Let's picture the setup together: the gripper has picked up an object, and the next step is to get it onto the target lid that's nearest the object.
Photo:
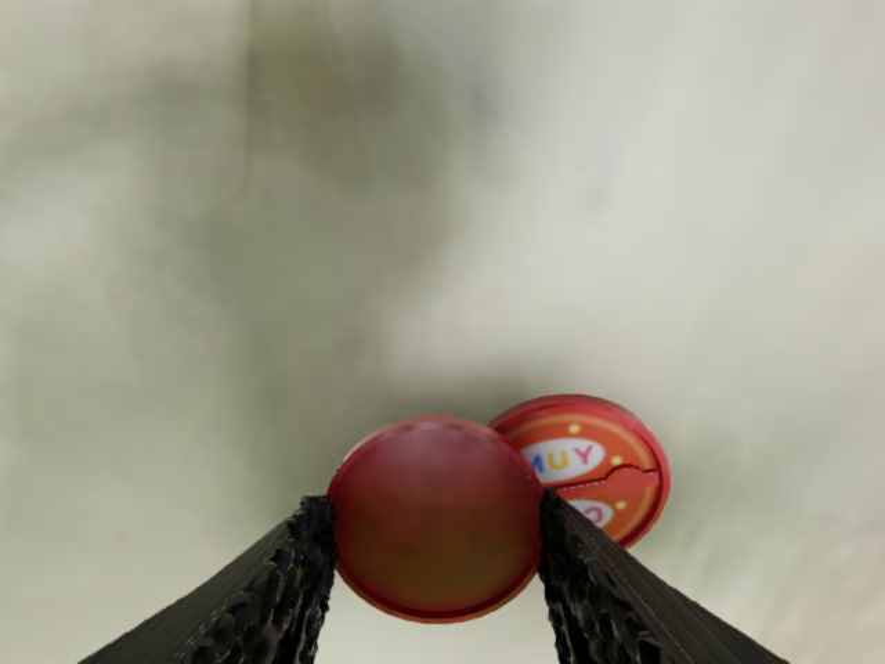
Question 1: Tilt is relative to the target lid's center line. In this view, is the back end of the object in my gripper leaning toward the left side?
No

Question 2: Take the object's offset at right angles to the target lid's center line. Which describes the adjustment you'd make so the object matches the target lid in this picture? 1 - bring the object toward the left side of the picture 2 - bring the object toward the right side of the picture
2

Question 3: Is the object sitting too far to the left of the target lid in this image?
Yes

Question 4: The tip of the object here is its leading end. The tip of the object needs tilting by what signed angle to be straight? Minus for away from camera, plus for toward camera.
+9°
